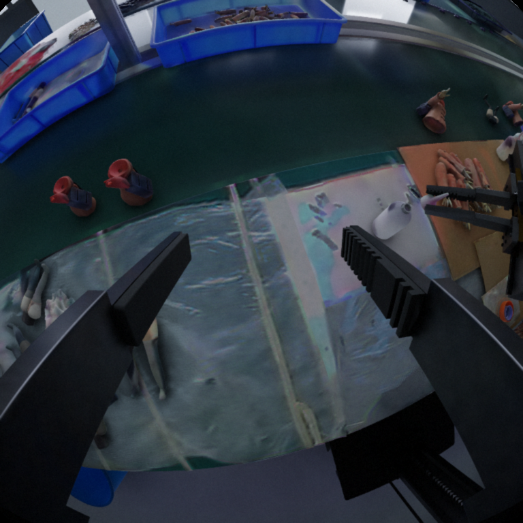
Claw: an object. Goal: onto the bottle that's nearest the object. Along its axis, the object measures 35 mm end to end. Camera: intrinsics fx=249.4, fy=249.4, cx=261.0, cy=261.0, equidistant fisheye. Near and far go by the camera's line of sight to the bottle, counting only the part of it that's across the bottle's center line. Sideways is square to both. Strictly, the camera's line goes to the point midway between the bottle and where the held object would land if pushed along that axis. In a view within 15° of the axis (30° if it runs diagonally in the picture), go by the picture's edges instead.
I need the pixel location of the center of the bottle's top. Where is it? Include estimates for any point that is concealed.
(407,207)

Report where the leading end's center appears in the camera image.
(424,204)

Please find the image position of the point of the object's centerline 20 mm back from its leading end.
(437,198)

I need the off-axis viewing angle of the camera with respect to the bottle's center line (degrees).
40

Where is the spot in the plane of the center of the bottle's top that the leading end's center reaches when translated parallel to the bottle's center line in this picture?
(412,212)

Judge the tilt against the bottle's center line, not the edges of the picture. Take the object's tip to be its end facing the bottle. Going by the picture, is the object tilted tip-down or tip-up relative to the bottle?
tip-up

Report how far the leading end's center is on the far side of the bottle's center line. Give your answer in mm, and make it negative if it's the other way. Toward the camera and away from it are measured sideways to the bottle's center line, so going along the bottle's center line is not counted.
2

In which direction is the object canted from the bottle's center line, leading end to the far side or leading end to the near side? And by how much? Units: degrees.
9° to the near side

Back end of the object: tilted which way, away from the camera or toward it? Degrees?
Away from the camera, 9°
